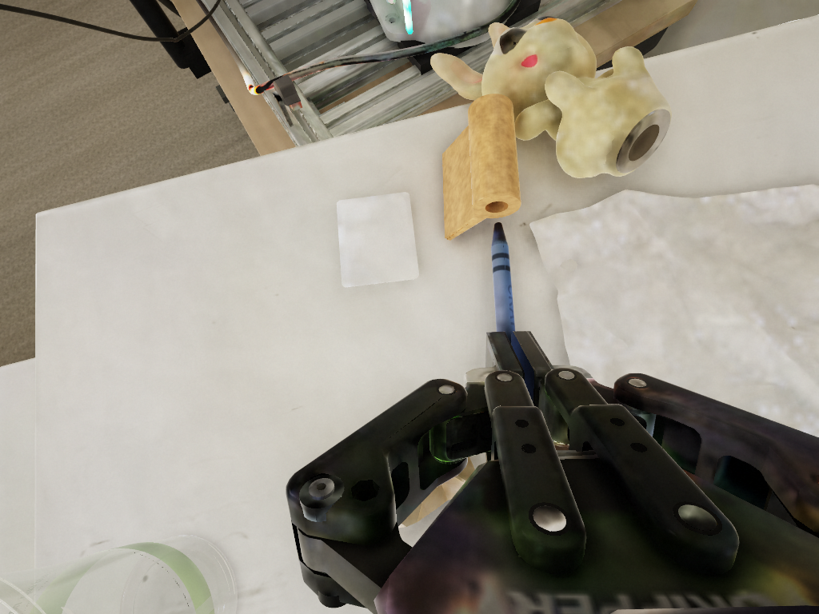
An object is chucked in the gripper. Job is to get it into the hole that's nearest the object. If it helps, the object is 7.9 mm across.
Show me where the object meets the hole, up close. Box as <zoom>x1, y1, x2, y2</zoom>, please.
<zoom>440, 180, 560, 300</zoom>
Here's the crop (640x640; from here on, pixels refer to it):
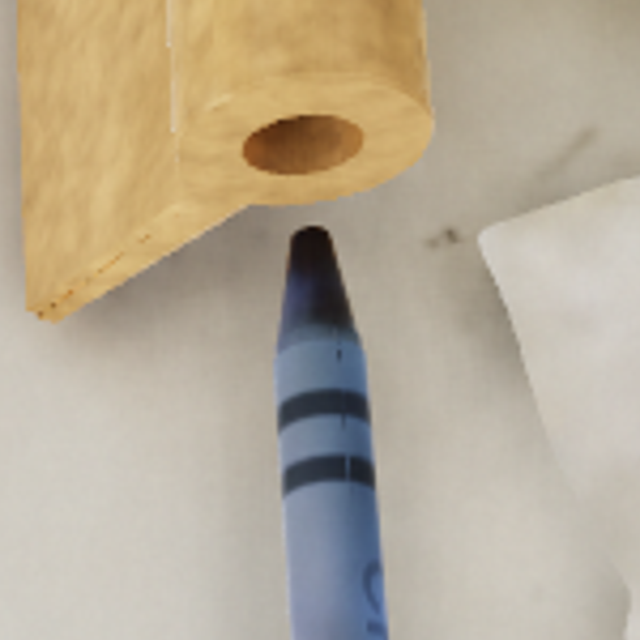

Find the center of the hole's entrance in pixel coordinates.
x=302, y=145

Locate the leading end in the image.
x=310, y=233

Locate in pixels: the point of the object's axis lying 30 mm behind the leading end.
x=333, y=550

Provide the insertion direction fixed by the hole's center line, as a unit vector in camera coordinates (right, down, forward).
[0.00, -0.96, 0.27]

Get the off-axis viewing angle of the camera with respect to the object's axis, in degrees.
60°

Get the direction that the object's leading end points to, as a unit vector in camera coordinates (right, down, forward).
[0.01, -0.94, 0.33]

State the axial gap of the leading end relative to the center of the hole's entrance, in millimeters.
4.0 mm

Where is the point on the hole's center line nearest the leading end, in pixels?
x=305, y=189

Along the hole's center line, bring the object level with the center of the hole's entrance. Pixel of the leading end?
x=307, y=192

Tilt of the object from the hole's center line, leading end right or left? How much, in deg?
0°

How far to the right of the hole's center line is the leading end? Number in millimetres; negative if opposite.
0.1

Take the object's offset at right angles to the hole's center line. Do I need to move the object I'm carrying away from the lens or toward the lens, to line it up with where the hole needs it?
I need to move it toward the lens.

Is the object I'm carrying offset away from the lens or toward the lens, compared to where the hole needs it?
It's offset away from the lens.
